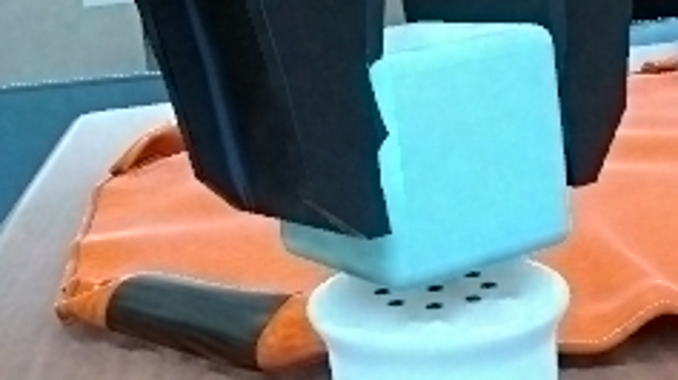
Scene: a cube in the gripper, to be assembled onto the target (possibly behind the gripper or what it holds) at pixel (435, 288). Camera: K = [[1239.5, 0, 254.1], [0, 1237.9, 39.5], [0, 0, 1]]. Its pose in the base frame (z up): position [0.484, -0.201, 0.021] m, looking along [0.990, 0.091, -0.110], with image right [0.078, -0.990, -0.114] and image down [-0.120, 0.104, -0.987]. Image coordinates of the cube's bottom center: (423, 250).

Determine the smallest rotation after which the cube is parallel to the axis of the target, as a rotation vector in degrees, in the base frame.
[0, -1, 0]

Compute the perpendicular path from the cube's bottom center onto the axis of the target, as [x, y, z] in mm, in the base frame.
[-1.7, -0.8, 0.0]

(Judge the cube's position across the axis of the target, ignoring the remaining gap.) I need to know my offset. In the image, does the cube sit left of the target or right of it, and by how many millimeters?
Left of it, 0.9 mm

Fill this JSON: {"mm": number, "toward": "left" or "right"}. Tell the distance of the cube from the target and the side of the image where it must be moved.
{"mm": 0.9, "toward": "right"}

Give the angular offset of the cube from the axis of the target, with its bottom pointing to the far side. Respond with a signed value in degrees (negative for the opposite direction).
-1

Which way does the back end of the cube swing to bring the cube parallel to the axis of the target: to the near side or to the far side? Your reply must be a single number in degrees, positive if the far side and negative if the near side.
-1

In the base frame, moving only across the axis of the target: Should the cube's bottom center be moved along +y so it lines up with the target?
No

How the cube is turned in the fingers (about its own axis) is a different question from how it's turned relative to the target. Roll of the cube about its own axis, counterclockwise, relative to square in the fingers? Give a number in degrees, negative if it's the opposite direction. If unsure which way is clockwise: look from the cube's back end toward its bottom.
-3

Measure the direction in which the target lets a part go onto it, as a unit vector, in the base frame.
[0.00, 0.00, -1.00]

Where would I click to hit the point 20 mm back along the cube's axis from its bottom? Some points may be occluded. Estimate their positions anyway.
(404, 79)

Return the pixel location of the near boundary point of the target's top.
(440, 335)

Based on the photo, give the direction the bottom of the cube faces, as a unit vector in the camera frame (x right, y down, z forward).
[0.12, 0.99, 0.10]

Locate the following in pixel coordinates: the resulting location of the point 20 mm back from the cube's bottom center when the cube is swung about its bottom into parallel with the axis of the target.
(405, 79)

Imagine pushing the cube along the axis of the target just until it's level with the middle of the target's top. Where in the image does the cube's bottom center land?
(426, 284)
